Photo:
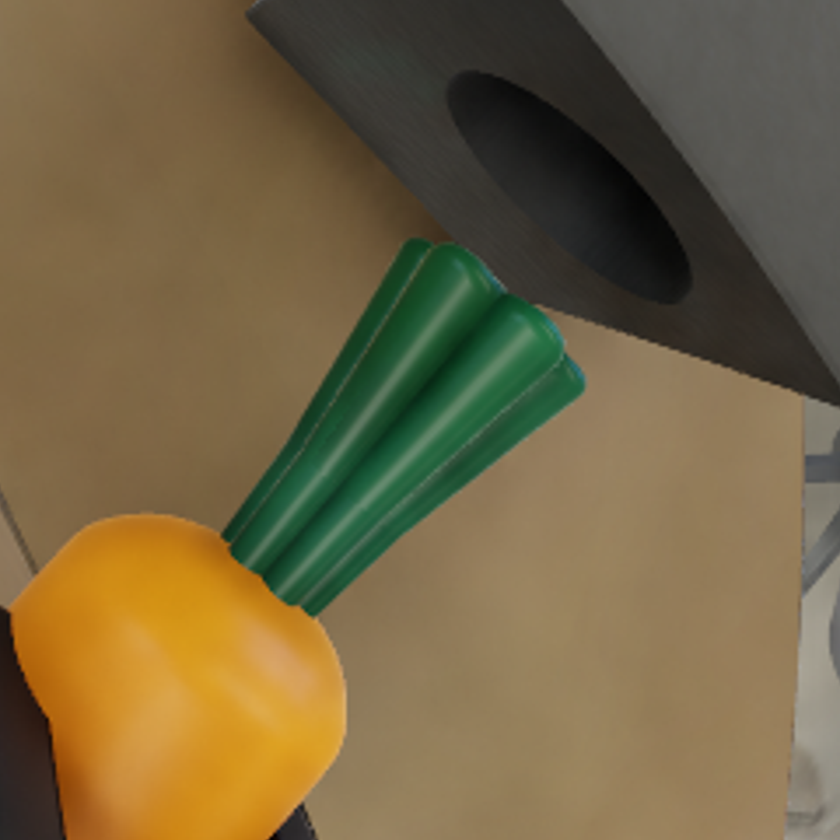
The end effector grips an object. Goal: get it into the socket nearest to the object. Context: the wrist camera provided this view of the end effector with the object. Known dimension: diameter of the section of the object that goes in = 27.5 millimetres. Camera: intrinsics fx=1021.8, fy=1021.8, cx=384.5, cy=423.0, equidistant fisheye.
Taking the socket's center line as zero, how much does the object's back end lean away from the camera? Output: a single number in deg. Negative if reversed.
0
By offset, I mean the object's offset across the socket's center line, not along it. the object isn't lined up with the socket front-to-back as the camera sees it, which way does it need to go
back, away from the camera
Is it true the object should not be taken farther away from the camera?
No
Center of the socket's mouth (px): (565, 191)
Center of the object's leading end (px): (507, 300)
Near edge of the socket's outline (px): (603, 146)
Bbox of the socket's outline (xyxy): [446, 71, 692, 304]
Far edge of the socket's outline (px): (536, 225)
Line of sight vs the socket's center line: 72°
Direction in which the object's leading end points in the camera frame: [0.66, -0.75, 0.04]
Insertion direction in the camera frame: [0.68, -0.73, 0.04]
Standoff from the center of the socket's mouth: 12 mm
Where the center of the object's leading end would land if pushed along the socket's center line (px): (597, 203)
